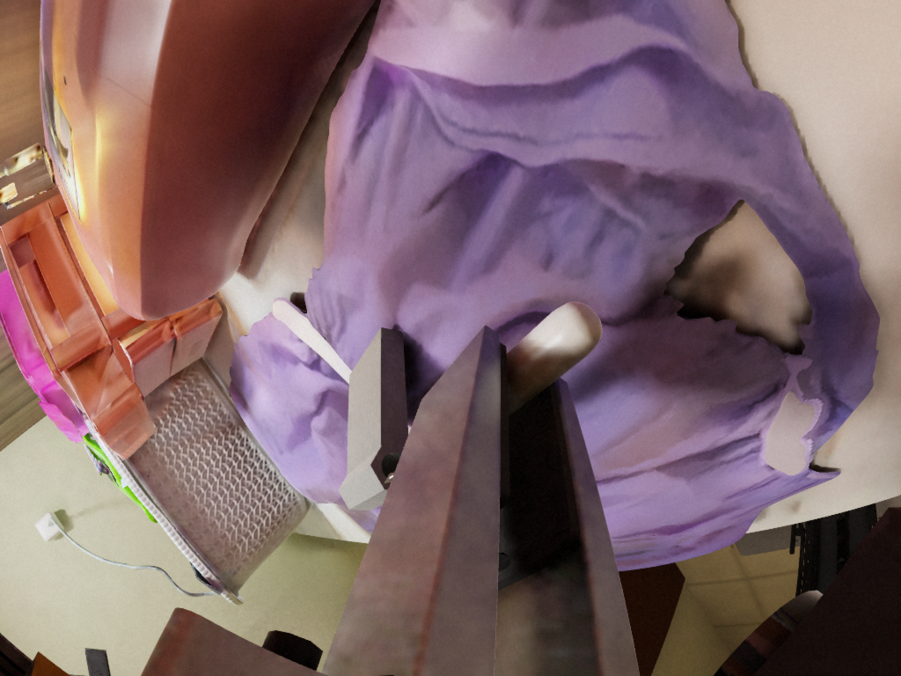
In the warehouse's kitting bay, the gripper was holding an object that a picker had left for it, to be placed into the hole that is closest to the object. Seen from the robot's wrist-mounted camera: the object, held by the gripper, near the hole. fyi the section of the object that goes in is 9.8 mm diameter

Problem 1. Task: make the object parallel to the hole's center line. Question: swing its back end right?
No
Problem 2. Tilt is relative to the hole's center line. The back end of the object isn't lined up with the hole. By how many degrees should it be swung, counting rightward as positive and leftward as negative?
-5°
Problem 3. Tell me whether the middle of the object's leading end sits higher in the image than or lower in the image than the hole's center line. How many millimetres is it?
6.8 mm lower
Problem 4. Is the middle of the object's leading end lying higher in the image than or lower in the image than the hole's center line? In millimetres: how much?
6.8 mm lower
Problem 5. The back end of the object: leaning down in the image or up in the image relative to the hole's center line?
Up
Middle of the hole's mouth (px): (396, 467)
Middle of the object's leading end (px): (384, 483)
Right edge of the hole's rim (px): (410, 469)
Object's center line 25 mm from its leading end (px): (422, 453)
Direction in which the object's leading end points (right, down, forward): [-0.53, 0.57, 0.62]
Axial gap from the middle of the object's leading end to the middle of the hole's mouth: 2.8 mm
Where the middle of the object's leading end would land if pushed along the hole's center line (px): (381, 484)
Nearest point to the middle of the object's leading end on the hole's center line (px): (399, 465)
